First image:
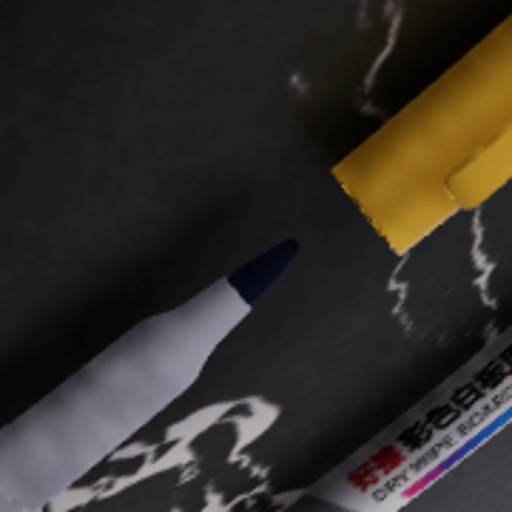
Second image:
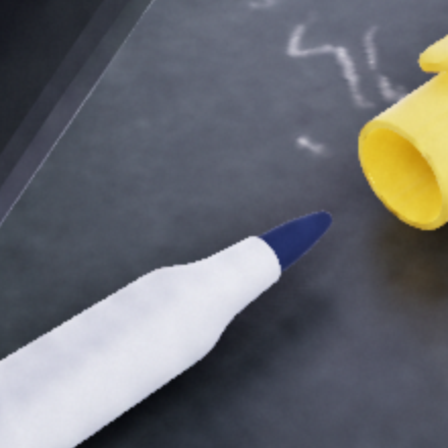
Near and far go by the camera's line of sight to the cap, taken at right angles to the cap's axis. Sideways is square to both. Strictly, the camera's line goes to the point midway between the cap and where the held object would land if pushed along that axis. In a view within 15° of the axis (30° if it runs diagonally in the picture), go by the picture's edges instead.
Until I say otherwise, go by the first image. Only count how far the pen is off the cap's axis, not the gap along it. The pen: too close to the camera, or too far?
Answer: Too close

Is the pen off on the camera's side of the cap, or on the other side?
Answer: the camera's side

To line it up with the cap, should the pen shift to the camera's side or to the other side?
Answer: the other side

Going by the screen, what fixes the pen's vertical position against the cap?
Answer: Bring it lower

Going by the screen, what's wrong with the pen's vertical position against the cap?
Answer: It's high

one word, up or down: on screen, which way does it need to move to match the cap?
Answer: down

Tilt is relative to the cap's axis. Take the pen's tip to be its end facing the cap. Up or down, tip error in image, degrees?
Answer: Up 2.5°

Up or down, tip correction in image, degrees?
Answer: Down 2.5°
